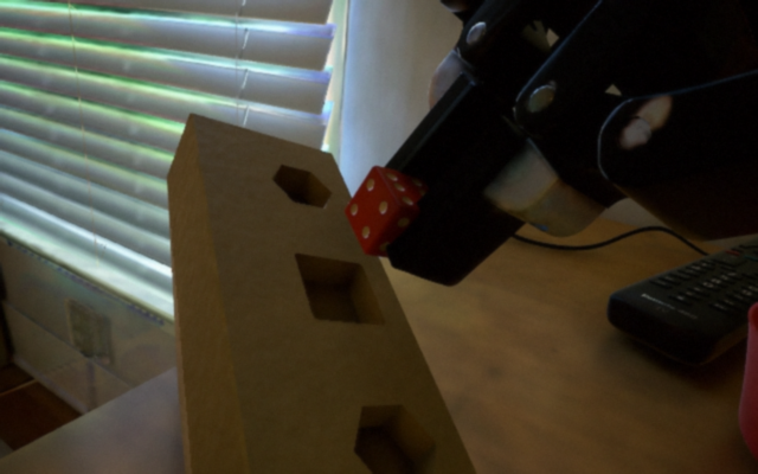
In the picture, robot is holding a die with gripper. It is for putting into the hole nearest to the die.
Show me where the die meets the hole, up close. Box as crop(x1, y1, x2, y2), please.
crop(240, 110, 470, 340)
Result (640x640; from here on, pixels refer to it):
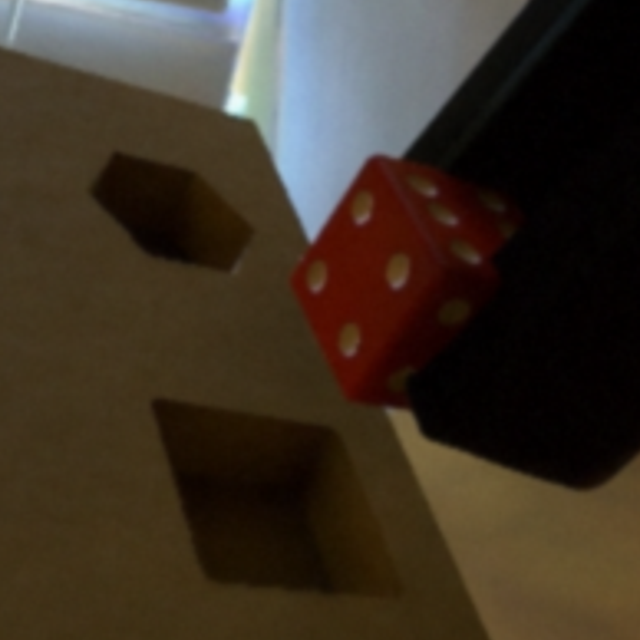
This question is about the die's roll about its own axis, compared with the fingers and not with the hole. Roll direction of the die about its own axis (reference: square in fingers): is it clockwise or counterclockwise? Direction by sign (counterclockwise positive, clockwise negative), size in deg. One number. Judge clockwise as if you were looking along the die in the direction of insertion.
5
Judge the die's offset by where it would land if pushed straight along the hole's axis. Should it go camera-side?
Yes.
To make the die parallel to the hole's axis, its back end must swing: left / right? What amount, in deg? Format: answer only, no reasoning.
Right, 1 deg
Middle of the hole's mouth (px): (278, 497)
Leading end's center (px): (384, 353)
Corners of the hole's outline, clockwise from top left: (148, 396), (336, 425), (409, 599), (205, 586)
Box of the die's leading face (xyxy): [283, 280, 485, 425]
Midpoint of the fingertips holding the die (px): (461, 363)
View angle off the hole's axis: 52 deg
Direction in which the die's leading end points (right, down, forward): [-0.48, 0.71, 0.51]
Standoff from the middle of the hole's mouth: 16.2 mm
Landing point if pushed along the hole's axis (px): (293, 482)
